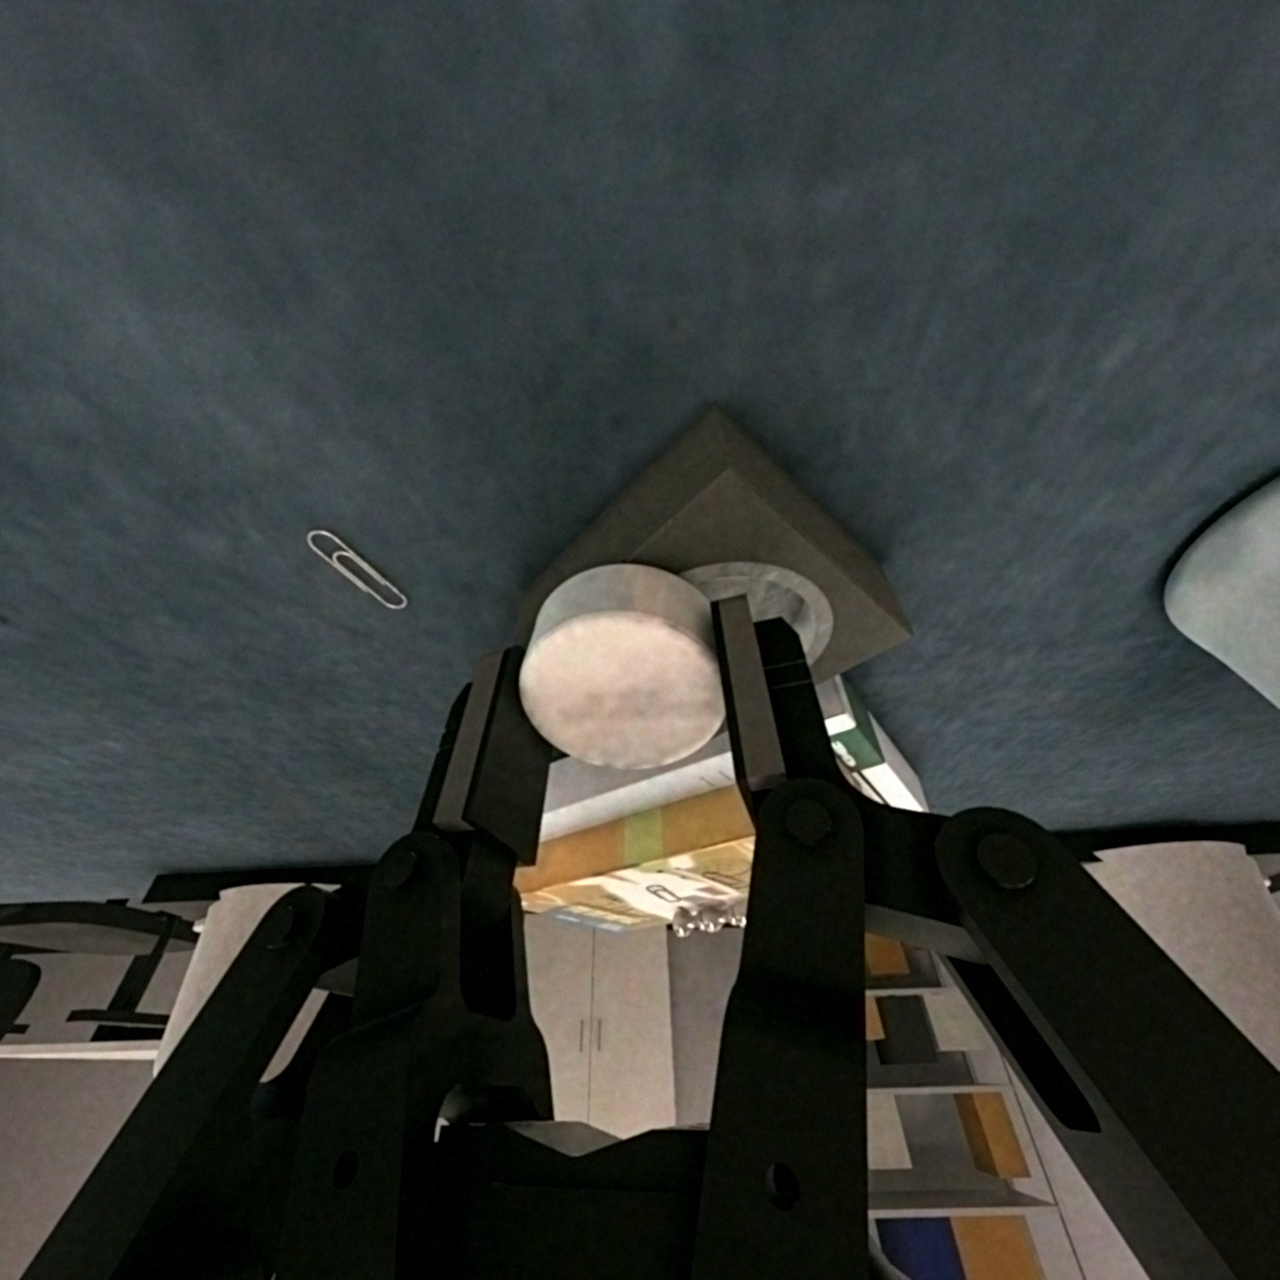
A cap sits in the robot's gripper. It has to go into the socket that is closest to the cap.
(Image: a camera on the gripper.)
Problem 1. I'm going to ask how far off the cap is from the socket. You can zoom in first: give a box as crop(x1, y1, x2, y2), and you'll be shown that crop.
crop(220, 340, 940, 1060)
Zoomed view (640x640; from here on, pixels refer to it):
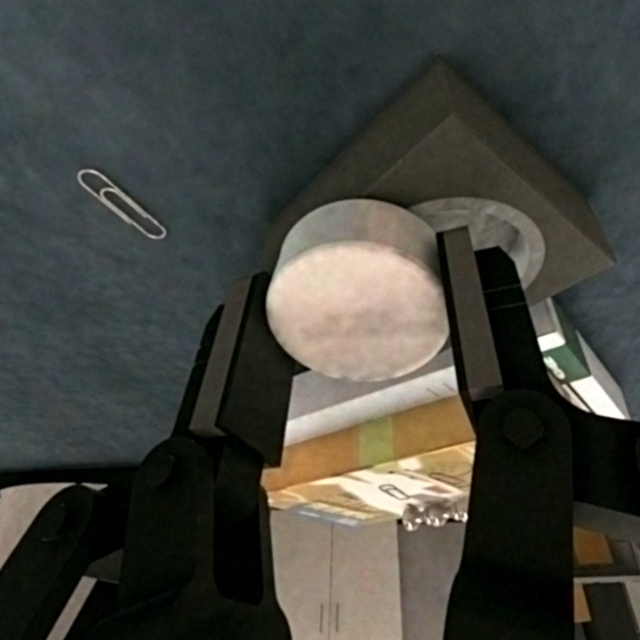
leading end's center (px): (363, 273)
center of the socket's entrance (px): (447, 269)
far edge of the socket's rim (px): (446, 313)
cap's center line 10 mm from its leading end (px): (360, 300)
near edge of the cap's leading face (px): (352, 198)
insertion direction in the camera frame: [-0.02, -0.76, 0.65]
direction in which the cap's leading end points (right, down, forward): [0.05, -0.60, 0.80]
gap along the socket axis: 5.8 mm
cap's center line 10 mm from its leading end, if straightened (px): (364, 307)
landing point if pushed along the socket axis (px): (363, 255)
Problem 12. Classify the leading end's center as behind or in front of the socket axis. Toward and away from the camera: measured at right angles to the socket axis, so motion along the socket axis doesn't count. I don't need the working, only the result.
in front
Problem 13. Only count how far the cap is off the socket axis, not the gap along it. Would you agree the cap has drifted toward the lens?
Yes
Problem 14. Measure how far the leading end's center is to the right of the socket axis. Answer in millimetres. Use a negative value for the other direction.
-20.9
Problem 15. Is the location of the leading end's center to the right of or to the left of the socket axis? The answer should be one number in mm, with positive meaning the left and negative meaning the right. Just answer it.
20.9
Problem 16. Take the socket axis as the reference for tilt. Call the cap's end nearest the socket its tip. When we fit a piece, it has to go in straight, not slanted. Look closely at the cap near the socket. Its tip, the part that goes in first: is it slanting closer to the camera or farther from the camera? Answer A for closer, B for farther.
B
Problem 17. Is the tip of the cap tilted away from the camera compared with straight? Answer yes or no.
yes
